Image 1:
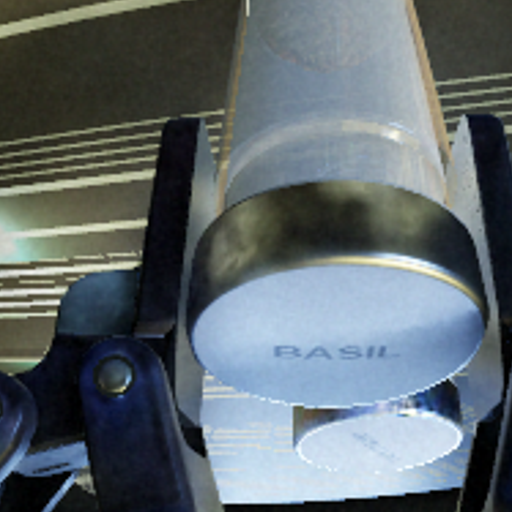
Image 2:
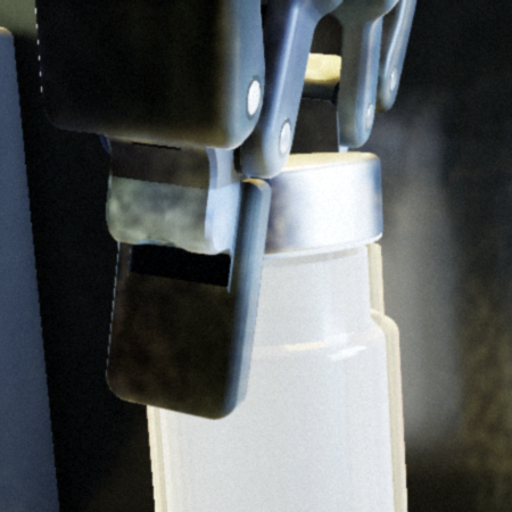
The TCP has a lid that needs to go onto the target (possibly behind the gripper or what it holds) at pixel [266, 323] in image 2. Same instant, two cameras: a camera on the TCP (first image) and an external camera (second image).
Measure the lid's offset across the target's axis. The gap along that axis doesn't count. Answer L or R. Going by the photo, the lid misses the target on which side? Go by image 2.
L
